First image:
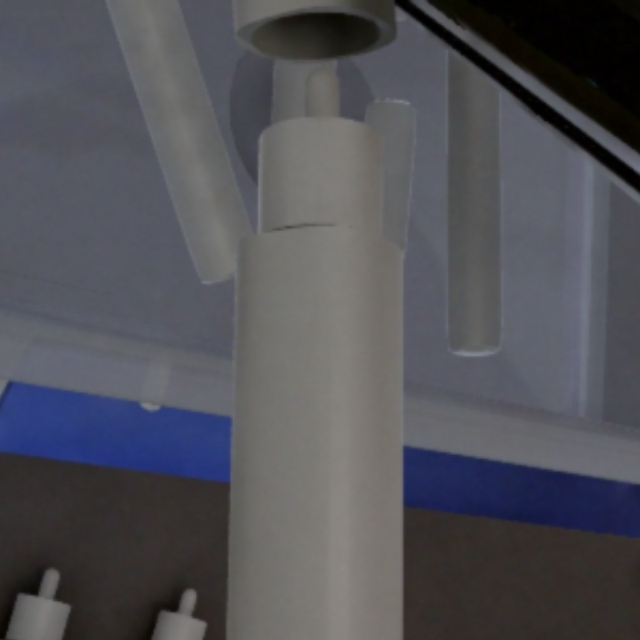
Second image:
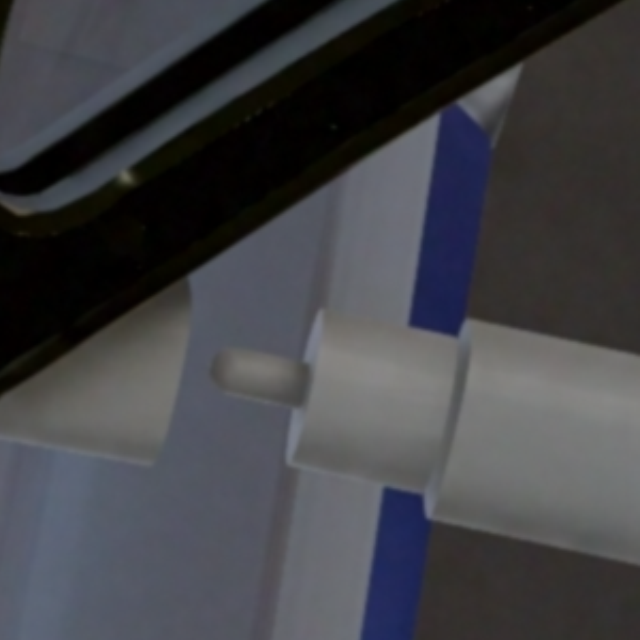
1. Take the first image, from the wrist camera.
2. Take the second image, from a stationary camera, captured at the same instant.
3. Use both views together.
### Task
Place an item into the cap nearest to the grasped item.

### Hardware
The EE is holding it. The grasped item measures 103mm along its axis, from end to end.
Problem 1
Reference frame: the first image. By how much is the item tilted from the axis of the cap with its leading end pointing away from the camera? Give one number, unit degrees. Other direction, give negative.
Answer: 6

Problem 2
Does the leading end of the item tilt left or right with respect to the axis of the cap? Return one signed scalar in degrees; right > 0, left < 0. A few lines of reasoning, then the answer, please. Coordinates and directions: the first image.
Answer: Leading end at [322, 69]
30 mm back along its center line: [317, 422]
If it were straight, that would be at [341, 424]
The difference has a component of 23.0 px left
At about 12.28 px/mm, that's 23.0 / 12.28 = 1.9 mm
Its rear end leans asin(1.9 / 30) = 4° that way, so its leading end points right
So: 4

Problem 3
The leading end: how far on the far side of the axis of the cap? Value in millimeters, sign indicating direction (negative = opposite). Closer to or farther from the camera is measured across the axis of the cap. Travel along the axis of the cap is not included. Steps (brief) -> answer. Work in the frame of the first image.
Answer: The first image: leading end at [322, 69], cap at [316, 36]
The second image: leading end at [209, 366], cap at [164, 364]
Let g be the gap along the axis, d the offset away from the first image's camera, and s the offset to the right in the first image
s ≈ 0.4 mm
In the first image it looks 2.6 mm out along the axis: 0.94 g + 0.34 d = 2.6
In the second image it looks 2.9 mm out along the axis: 0.98 g - 0.18 d - 0.04 s = 2.9
Solving: g = 2.9 mm, d = -0.4 mm
So: -0.4

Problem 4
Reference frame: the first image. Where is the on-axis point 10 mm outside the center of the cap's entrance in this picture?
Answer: [322, 153]

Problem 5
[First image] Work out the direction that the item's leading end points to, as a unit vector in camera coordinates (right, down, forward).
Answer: [0.01, -0.99, 0.16]

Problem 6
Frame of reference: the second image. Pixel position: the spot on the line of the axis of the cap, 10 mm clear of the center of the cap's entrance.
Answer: [314, 391]

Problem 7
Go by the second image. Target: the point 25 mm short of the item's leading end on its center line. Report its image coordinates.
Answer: [589, 448]

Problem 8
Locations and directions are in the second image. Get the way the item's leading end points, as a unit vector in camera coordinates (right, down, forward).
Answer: [-0.98, -0.21, 0.00]

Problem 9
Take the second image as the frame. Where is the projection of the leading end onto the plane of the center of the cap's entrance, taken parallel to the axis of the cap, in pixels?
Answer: [166, 358]

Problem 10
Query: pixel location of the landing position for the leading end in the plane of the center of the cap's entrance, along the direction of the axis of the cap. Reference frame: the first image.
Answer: [320, 35]
